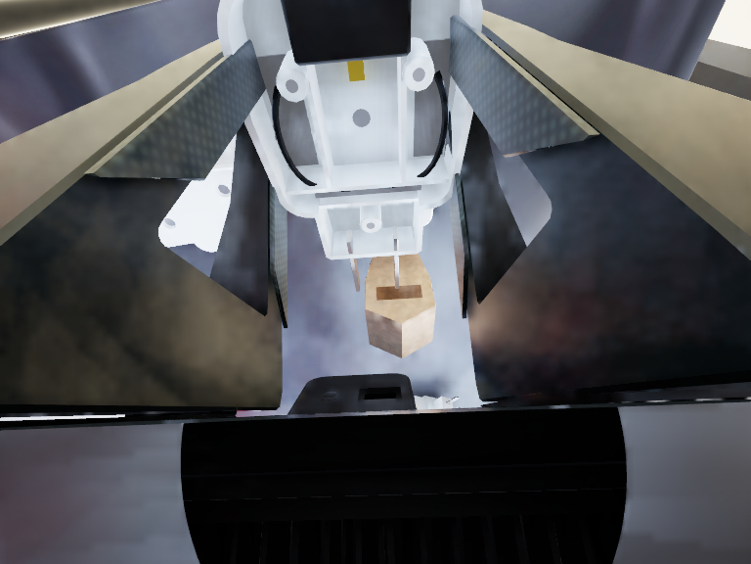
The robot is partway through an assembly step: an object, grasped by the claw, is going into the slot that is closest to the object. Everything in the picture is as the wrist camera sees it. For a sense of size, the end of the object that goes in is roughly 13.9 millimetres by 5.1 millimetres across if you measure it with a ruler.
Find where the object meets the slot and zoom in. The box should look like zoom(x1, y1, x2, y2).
zoom(270, 150, 480, 360)
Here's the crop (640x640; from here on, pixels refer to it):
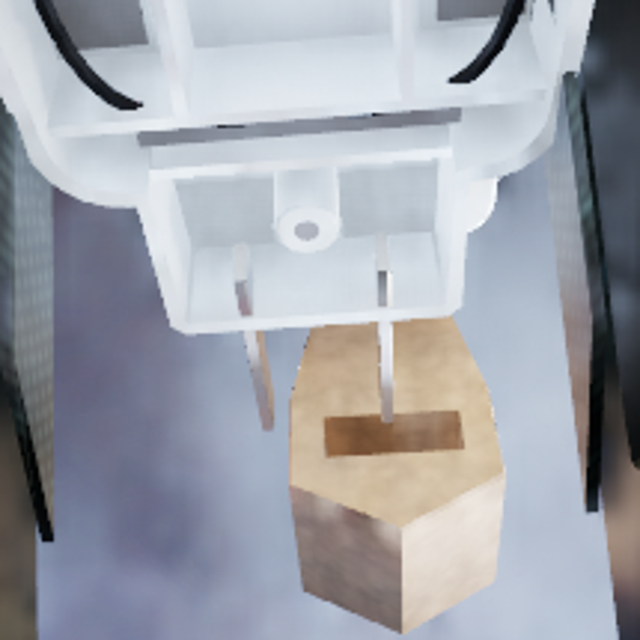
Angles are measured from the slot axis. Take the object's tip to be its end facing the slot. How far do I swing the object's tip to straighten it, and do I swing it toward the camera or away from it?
7°, toward the camera
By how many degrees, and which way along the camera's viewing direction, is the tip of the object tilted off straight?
7° away from the camera
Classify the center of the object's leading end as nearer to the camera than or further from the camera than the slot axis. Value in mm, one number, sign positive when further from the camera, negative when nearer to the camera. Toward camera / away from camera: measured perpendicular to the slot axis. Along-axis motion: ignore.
3.0
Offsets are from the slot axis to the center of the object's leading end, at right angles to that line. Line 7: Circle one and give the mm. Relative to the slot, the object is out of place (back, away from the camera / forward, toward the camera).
Back, away from the camera, 3.0 mm
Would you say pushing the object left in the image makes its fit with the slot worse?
Yes
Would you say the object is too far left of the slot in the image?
Yes
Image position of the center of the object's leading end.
[327, 409]
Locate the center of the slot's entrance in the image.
[392, 433]
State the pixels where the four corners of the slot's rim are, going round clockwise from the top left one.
[322, 417], [459, 409], [465, 449], [323, 457]
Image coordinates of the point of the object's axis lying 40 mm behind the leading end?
[292, 83]
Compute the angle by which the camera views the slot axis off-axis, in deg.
43°
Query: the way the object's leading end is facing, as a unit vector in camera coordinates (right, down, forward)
[0.07, 0.61, 0.79]
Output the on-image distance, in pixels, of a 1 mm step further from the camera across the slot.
7.0
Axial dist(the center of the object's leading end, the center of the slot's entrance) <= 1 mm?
yes
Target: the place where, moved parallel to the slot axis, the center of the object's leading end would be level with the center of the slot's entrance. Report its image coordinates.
[327, 415]
